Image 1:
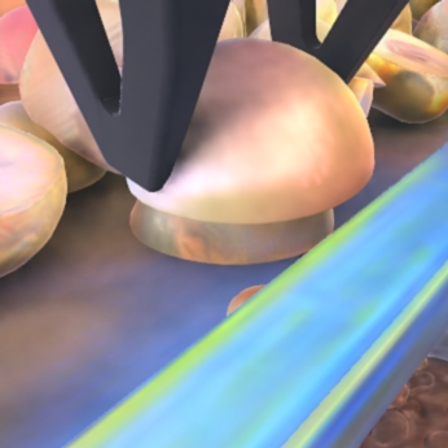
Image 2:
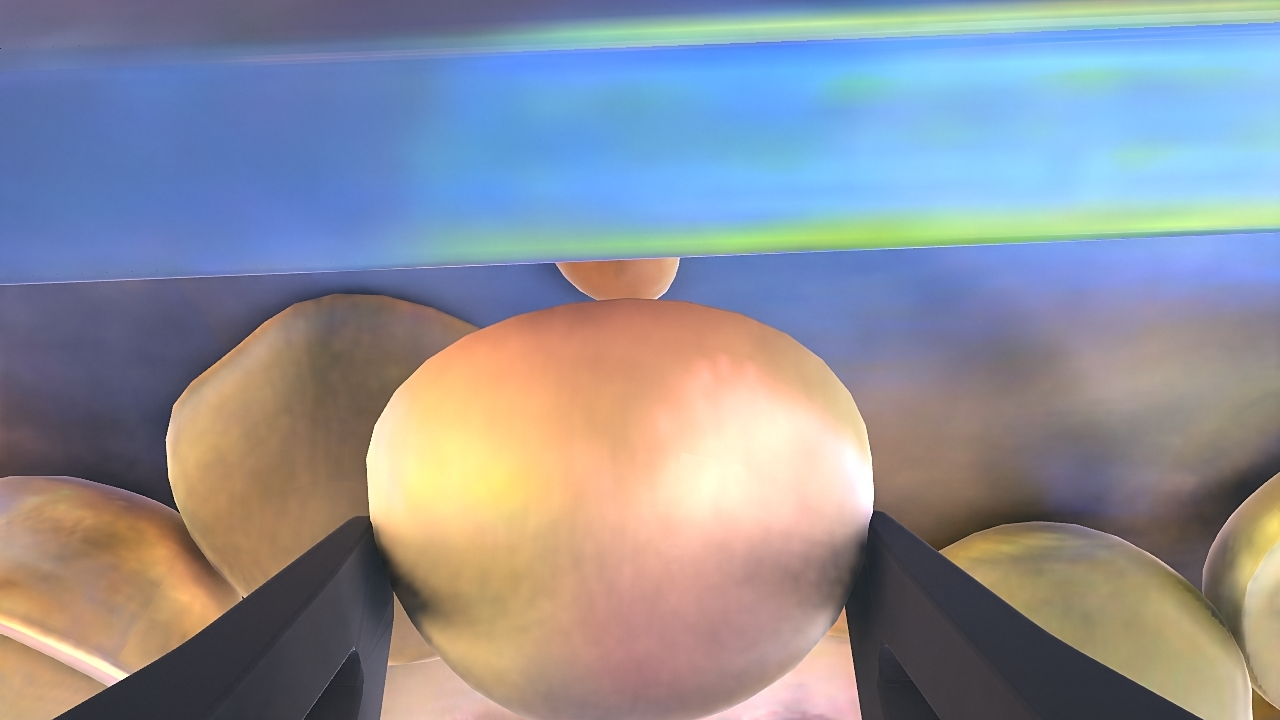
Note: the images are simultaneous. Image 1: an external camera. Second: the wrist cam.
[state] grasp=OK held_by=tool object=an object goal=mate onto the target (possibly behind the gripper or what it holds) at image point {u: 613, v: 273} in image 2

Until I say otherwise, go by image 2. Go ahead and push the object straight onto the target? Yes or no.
Yes. It's lined up and straight, so slide it straight on.
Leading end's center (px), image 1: (251, 165)
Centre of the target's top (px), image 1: (267, 292)
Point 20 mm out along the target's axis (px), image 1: (262, 228)
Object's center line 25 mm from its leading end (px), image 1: (242, 46)
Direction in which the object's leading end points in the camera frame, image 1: [0.02, 0.78, 0.63]
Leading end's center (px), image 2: (623, 485)
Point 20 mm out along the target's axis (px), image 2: (617, 374)
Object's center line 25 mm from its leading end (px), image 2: (627, 691)
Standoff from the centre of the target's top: 36.3 mm
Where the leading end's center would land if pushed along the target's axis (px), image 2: (615, 281)
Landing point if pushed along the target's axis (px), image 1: (262, 290)
